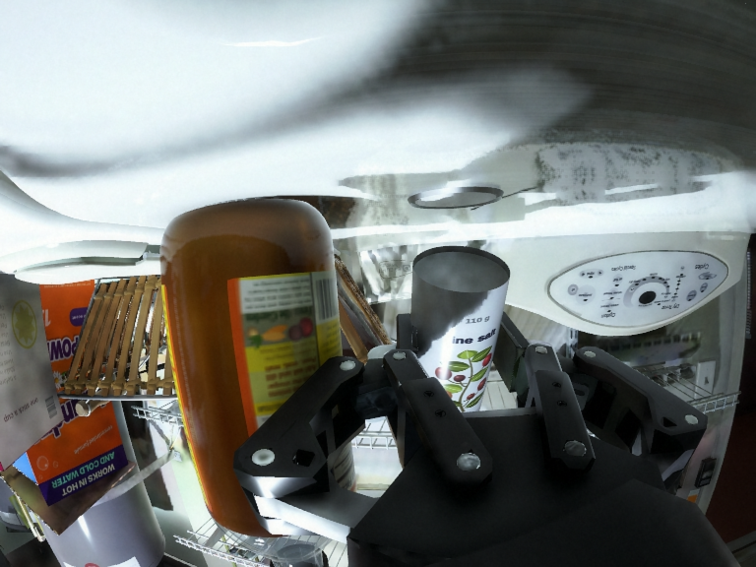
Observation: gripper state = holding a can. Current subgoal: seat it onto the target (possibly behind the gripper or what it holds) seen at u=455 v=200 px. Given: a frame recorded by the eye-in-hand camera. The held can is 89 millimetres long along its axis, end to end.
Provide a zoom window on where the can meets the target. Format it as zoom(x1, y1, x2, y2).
zoom(170, 117, 620, 567)
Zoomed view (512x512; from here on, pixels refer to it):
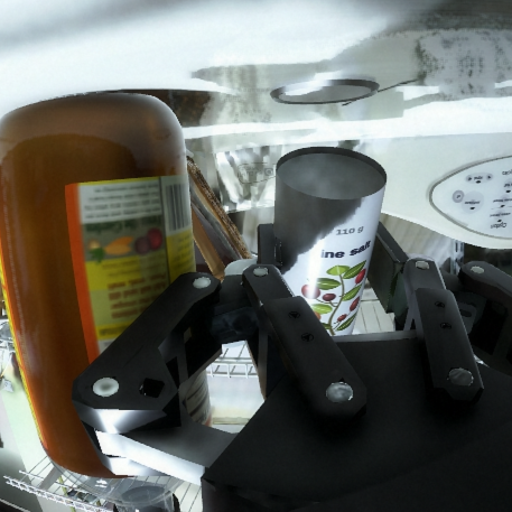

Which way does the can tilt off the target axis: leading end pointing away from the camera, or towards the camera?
Towards

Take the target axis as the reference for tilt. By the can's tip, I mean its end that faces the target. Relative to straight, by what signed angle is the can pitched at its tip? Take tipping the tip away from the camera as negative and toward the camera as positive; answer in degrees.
+27.0°

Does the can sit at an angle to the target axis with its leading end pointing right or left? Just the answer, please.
Right

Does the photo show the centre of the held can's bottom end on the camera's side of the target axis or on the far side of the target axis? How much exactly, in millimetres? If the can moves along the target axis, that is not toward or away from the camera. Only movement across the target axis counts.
Hard to tell from this view: somewhere between 3.0 mm to the camera's side and 8.0 mm to the far side. I'd look again from closer, or from another side.
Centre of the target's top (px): x=325, y=95
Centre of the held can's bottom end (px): x=331, y=169
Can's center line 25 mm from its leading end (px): x=325, y=226
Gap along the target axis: 27.1 mm
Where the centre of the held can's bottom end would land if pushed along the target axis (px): x=326, y=95
